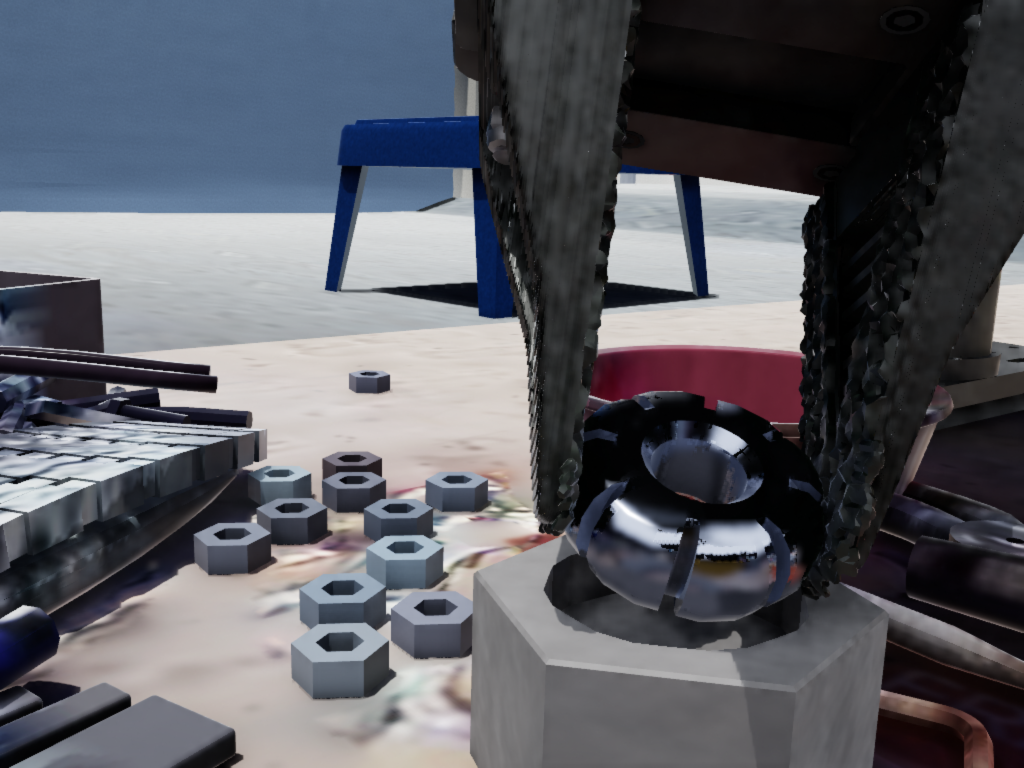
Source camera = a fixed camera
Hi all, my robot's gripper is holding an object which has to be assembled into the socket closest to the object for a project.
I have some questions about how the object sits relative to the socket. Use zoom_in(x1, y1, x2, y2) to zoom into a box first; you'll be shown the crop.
zoom_in(430, 278, 920, 768)
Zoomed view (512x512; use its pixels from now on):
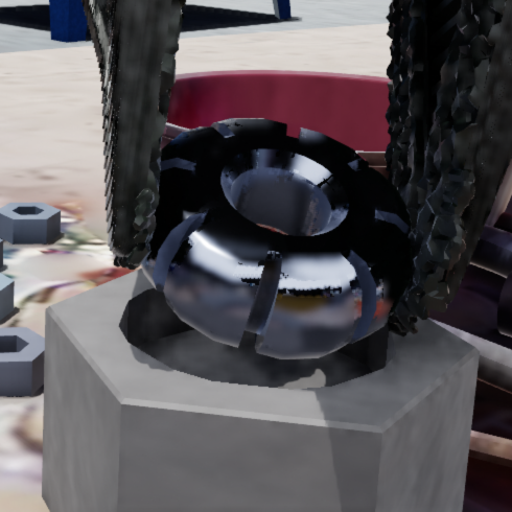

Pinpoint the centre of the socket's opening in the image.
(255, 325)

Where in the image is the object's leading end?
(259, 267)

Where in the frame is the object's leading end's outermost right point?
(381, 293)

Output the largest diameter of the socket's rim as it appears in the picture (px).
278 px

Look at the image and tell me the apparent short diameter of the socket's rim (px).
107 px

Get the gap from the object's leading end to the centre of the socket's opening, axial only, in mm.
9 mm

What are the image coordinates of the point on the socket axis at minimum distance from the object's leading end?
(258, 267)

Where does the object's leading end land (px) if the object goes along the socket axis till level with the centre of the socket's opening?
(255, 325)

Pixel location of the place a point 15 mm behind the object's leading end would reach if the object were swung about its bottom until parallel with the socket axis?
(265, 169)

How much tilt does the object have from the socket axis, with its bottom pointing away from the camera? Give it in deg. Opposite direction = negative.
24

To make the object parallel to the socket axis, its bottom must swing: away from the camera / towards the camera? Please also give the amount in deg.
towards, 24°

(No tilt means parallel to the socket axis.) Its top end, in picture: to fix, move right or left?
left

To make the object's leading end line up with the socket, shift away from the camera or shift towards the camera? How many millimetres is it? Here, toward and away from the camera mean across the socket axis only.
0 mm
